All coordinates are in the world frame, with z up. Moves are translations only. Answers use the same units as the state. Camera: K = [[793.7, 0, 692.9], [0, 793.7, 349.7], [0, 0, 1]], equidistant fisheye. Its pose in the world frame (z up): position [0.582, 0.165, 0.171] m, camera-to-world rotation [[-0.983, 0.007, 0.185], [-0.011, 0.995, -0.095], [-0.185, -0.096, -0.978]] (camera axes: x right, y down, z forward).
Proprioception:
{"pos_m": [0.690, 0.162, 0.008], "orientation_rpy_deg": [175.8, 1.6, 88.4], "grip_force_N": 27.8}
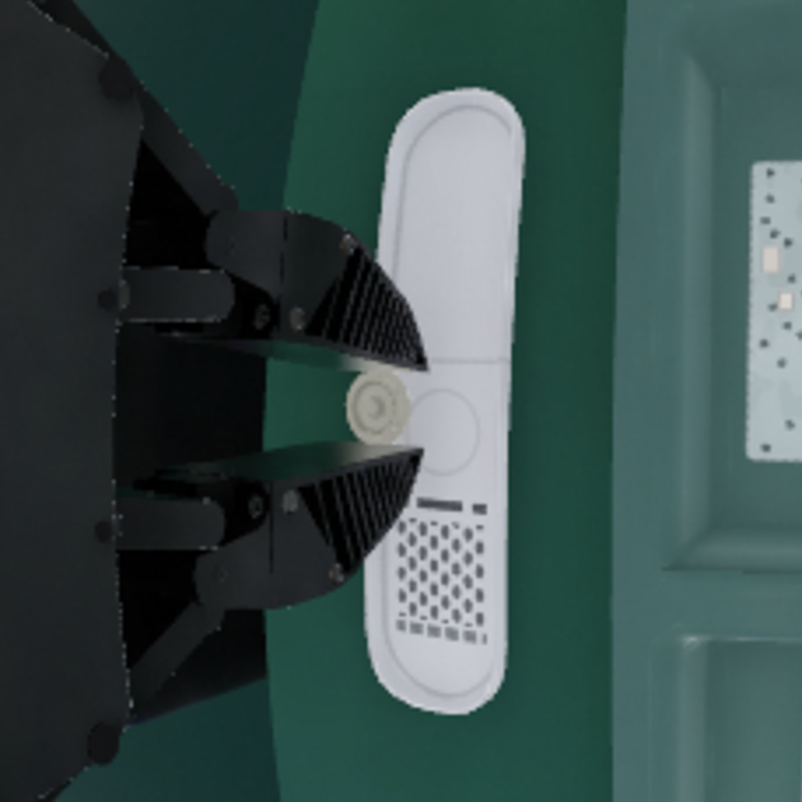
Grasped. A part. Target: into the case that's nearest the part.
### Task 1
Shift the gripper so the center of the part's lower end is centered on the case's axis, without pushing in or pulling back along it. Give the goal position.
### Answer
[0.676, 0.159, 0.008]
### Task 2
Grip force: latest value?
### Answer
27.8 N
